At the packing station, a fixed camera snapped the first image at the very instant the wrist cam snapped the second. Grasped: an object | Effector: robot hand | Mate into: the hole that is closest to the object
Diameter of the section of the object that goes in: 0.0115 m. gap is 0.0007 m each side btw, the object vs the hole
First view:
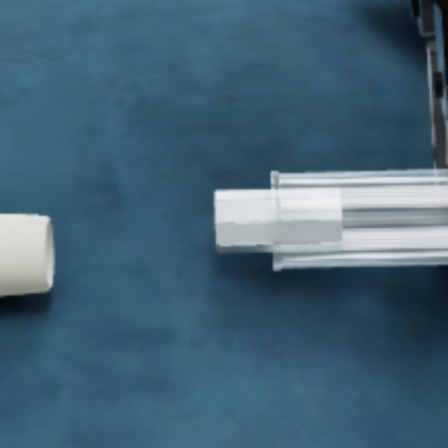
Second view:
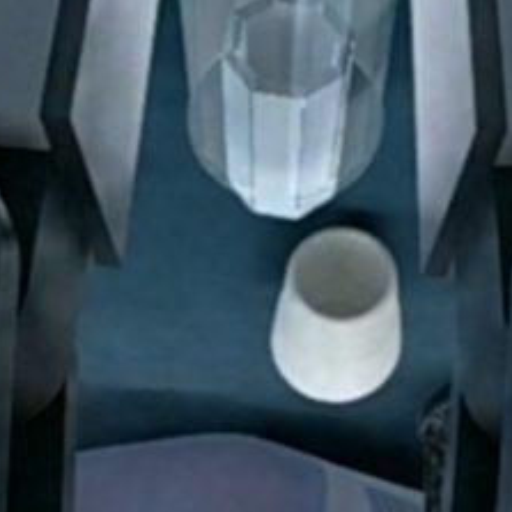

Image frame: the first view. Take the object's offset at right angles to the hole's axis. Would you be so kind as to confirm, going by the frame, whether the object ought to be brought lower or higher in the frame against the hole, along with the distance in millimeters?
Lower, 5 mm
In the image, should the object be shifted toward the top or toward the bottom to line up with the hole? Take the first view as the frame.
Toward the bottom
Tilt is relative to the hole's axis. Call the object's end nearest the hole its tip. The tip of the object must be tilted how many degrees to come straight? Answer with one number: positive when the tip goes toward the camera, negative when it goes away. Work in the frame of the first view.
+2°
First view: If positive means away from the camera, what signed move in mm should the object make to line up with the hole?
-5 mm
